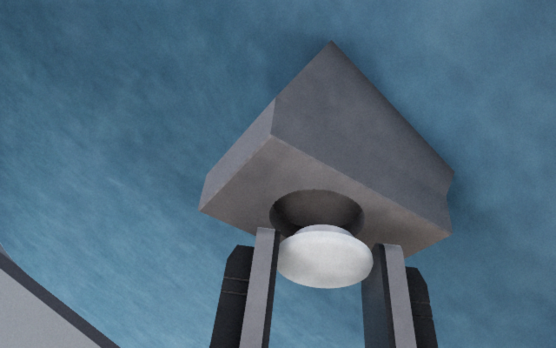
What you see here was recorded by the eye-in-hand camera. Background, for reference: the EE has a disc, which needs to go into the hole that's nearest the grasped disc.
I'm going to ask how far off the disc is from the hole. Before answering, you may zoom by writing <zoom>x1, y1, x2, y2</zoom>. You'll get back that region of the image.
<zoom>240, 110, 420, 290</zoom>
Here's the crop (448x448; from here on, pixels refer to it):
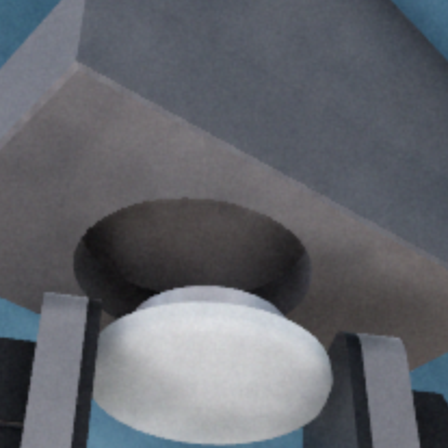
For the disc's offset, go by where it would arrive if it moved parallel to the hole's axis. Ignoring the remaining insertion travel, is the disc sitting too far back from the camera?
No.
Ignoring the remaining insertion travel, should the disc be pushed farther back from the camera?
Yes.
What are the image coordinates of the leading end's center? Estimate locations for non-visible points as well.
[208, 329]
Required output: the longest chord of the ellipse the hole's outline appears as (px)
239 px
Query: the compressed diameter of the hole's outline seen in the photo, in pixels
138 px
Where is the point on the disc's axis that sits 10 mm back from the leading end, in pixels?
[206, 403]
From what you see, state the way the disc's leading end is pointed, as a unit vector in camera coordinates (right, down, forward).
[0.09, -0.77, 0.63]
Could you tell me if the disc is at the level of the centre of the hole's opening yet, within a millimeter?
No
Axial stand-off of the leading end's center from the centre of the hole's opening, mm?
10 mm
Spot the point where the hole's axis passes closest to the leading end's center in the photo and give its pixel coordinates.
[188, 337]
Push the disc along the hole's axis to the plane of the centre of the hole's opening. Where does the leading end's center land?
[211, 264]
